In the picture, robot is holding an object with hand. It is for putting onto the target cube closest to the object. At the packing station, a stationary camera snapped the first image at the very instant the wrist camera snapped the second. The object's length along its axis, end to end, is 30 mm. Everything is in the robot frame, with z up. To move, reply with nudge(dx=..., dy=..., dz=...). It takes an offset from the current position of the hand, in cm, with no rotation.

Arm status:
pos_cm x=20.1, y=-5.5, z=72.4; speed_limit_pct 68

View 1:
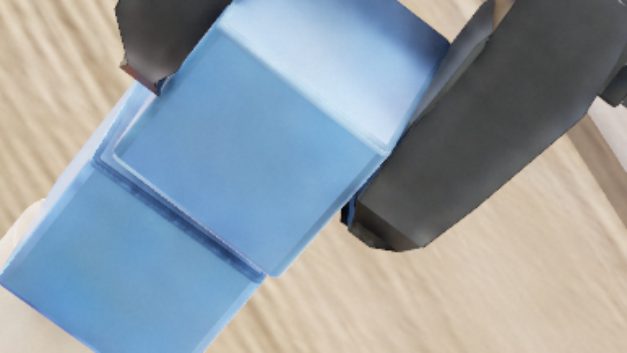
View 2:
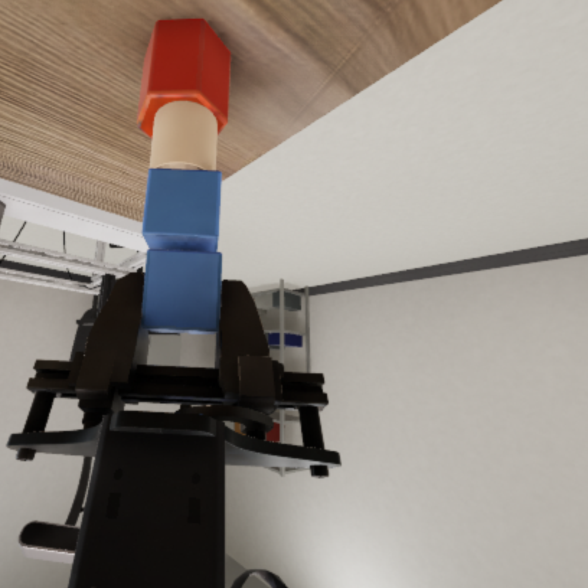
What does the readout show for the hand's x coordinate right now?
20.1
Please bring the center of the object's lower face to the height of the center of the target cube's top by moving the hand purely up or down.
nudge(dx=0.0, dy=0.0, dz=-0.4)
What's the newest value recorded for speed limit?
68%
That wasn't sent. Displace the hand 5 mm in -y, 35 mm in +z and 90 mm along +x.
nudge(dx=9.0, dy=-0.5, dz=3.5)
